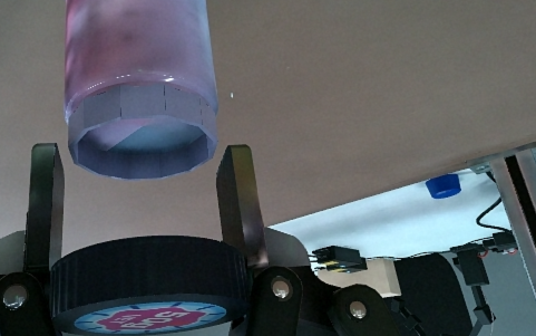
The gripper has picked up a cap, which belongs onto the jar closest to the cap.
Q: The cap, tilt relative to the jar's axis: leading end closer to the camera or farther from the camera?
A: farther
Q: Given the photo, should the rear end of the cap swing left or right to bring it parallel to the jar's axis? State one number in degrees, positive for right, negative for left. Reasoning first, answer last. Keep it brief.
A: Leading end at (148, 268)
10 mm back along its center line: (150, 305)
If it were straight, that would be at (150, 306)
The difference has a component of 0.4 px right
At about 3.8 px/mm, that's 0.4 / 3.8 = 0.1 mm
Its rear end leans asin(0.1 / 10) = 1° that way, so its leading end points left
So: -1
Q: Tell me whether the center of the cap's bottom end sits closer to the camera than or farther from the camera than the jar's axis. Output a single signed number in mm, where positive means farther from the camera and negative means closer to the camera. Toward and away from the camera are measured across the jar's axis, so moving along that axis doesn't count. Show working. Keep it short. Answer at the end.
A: Leading end at (148, 268), jar at (143, 152)
Gap along the axis ≈ 36.3 mm
Pushed straight on, it lands at (142, 148)
Its miss has a component of 4.1 px closer to the camera
Scale that way ≈ 1.44 px/mm
Offset = 4.1 / 1.44 = 2.8 mm
So: -2.8
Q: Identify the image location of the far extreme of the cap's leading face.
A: (150, 292)
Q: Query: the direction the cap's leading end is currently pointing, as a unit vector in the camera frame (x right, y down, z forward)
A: [-0.08, -0.89, 0.45]
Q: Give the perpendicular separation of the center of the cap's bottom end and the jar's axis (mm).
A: 2.9 mm
